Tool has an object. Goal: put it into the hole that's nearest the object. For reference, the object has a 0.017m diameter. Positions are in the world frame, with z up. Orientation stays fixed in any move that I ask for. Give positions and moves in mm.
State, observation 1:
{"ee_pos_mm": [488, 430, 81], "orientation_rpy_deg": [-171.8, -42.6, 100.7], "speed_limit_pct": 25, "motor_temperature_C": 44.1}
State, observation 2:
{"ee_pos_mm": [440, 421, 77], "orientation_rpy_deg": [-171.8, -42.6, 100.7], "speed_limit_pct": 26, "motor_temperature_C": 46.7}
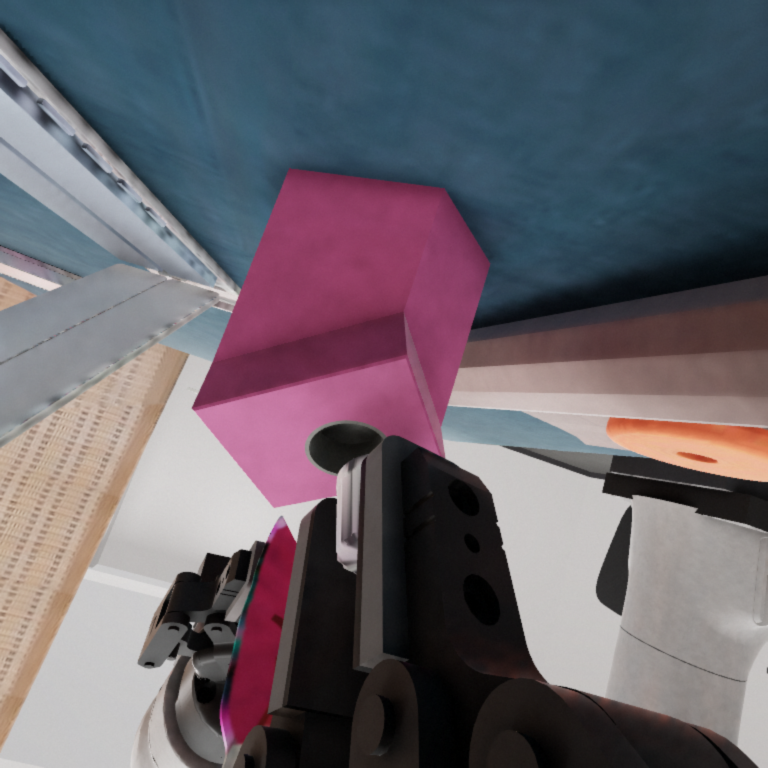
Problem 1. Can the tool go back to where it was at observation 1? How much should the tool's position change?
[48, 9, 4]
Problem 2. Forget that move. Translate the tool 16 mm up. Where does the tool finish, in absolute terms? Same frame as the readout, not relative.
[440, 421, 93]
